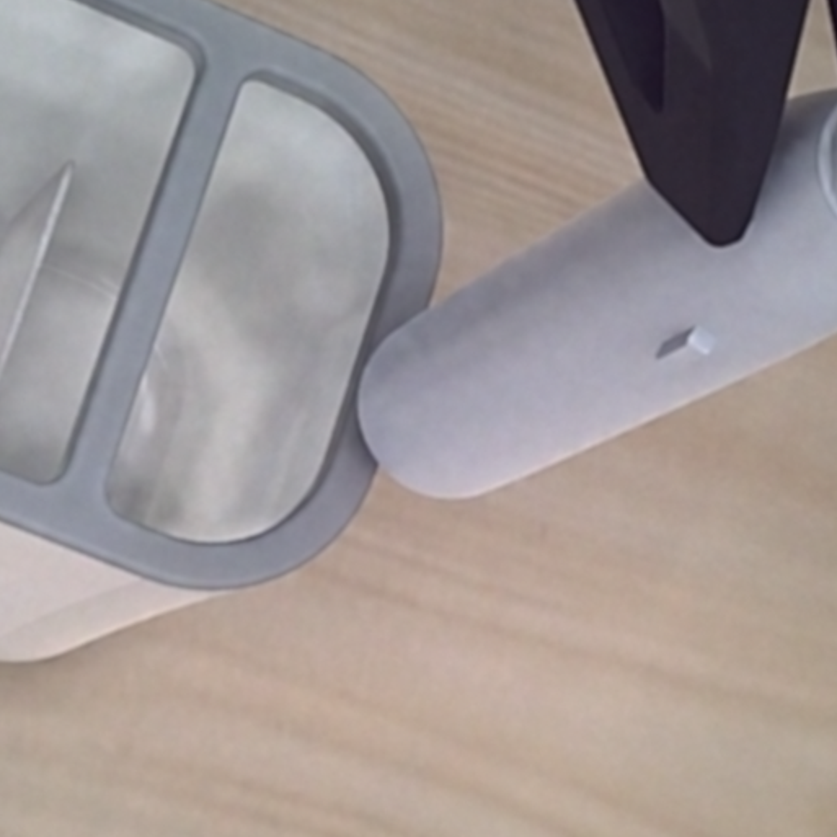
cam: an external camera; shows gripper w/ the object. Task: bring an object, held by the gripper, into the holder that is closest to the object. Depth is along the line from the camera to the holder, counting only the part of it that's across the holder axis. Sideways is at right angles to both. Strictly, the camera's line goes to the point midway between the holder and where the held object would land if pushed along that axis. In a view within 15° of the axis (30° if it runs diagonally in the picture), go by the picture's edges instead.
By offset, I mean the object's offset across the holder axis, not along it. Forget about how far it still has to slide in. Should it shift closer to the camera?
Yes

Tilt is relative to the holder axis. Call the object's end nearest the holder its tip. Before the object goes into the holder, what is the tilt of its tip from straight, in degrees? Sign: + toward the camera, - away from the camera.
-5°
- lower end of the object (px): (443,409)
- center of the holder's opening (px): (272,319)
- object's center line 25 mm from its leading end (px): (501,378)
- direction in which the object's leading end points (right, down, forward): [-0.25, 0.15, 0.96]
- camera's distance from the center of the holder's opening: 46.3 cm
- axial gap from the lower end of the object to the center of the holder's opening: 5.4 mm
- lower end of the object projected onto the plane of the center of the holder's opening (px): (428,416)
